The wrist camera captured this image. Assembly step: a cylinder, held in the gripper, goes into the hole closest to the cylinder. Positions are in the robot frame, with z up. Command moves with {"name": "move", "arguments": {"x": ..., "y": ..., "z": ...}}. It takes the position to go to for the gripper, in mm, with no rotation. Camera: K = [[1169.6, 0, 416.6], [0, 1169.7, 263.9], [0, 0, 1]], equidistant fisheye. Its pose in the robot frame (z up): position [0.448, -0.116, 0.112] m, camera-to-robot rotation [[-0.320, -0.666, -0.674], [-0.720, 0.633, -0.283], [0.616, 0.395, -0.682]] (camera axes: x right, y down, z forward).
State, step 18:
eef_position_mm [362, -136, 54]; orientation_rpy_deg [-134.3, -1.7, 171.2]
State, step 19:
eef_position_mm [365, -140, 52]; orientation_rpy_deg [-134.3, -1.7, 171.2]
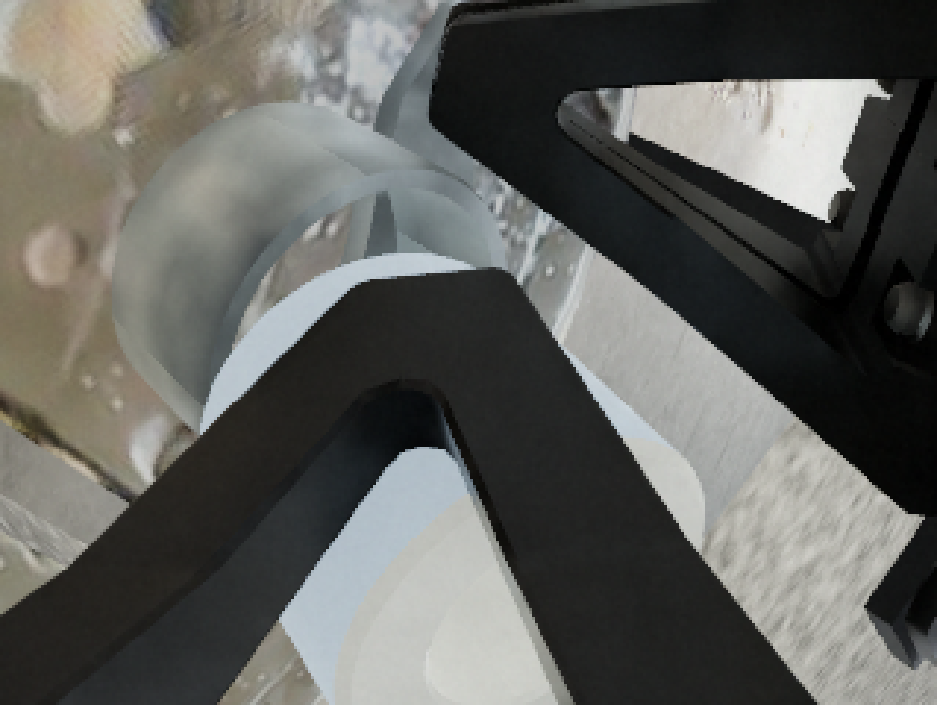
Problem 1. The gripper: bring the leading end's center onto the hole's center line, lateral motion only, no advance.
{"name": "move", "arguments": {"x": 361, "y": -147, "z": 52}}
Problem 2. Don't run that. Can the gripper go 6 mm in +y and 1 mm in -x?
{"name": "move", "arguments": {"x": 364, "y": -134, "z": 52}}
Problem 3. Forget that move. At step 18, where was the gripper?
[362, -136, 54]
